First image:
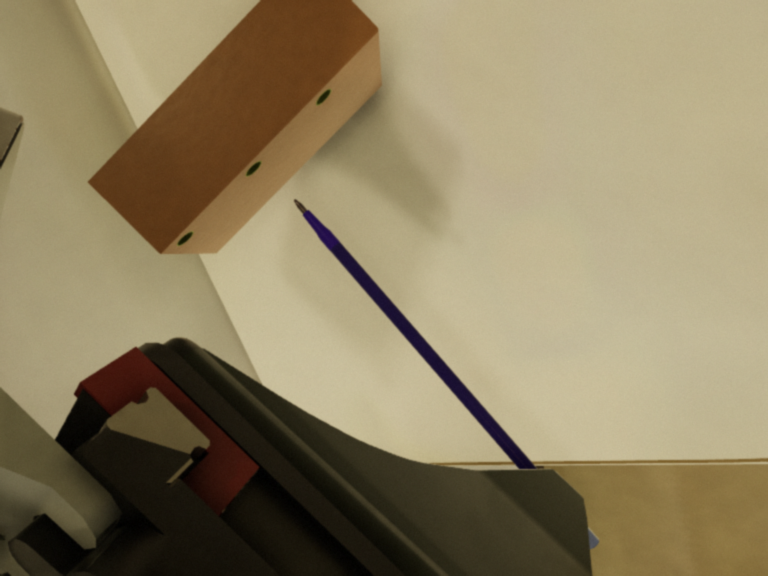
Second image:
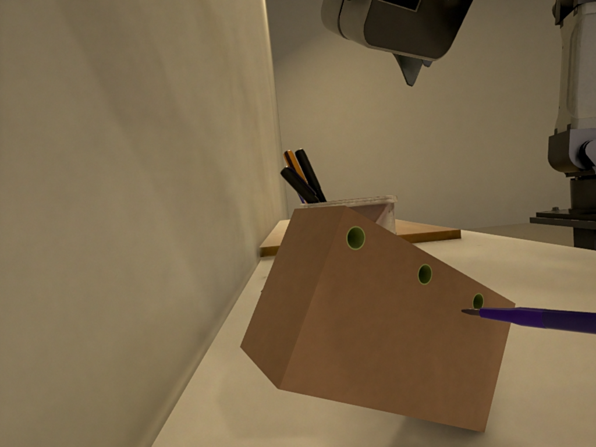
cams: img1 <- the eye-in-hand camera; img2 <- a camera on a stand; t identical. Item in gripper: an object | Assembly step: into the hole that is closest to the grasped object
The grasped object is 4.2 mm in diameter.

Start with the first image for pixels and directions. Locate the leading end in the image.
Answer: x=294, y=199
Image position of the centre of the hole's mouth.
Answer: x=253, y=168
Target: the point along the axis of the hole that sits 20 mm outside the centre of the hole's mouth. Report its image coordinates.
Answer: x=302, y=217
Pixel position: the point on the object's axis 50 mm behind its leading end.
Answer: x=401, y=323
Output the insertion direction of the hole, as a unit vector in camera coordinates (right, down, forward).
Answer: [-0.70, -0.71, -0.04]
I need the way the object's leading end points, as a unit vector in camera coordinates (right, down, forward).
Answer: [-0.65, -0.75, 0.11]
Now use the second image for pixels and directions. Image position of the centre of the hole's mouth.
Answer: x=425, y=274
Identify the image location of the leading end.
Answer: x=462, y=310
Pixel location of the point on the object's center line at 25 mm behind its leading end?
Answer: x=579, y=321
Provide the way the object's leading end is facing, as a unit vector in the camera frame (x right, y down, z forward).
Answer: [-0.48, 0.15, 0.87]
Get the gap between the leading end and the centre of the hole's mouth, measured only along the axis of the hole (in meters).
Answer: 0.013 m
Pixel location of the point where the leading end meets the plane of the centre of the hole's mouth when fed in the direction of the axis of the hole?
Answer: x=421, y=299
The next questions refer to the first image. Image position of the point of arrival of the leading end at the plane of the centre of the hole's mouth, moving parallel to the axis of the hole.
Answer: x=263, y=168
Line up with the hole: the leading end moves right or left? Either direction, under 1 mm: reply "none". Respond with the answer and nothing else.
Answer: Left
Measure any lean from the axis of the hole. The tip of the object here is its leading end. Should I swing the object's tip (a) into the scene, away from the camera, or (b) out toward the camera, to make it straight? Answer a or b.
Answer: b
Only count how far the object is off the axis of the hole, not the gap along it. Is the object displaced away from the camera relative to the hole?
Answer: Yes
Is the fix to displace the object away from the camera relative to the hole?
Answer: No
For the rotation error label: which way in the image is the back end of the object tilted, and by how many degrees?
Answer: Left, 4°
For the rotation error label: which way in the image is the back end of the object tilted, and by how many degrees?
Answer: Left, 4°
